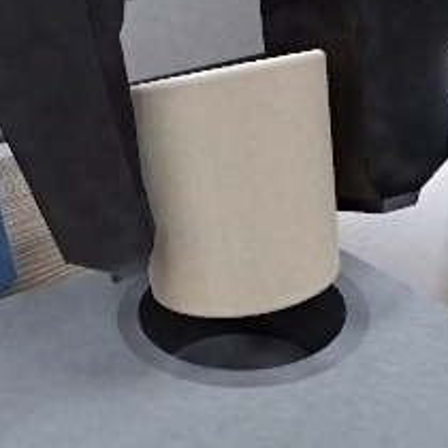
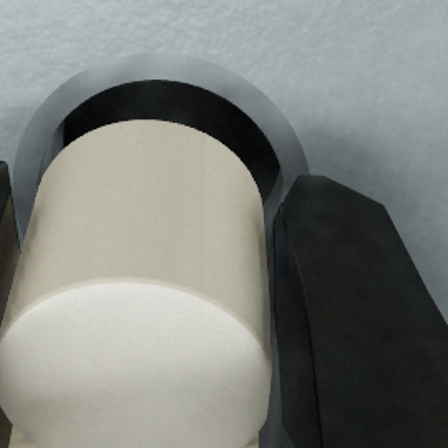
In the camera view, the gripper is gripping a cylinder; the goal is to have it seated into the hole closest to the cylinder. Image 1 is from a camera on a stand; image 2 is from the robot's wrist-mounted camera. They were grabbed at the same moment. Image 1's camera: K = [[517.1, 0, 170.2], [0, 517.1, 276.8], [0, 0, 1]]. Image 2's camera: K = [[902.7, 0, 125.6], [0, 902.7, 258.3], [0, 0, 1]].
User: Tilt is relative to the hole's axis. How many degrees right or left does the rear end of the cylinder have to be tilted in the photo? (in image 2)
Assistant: 5° left.

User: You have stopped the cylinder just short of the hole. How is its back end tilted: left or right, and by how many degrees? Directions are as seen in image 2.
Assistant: Right, 5°

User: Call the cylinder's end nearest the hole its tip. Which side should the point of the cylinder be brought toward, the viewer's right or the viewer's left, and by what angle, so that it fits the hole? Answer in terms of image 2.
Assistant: The viewer's right, 5°

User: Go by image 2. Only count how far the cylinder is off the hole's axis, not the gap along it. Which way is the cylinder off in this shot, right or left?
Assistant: It's off to the left.

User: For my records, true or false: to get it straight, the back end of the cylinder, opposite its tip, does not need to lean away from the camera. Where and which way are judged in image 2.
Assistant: True

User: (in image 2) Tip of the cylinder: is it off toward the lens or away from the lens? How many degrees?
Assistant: Toward the lens, 9°
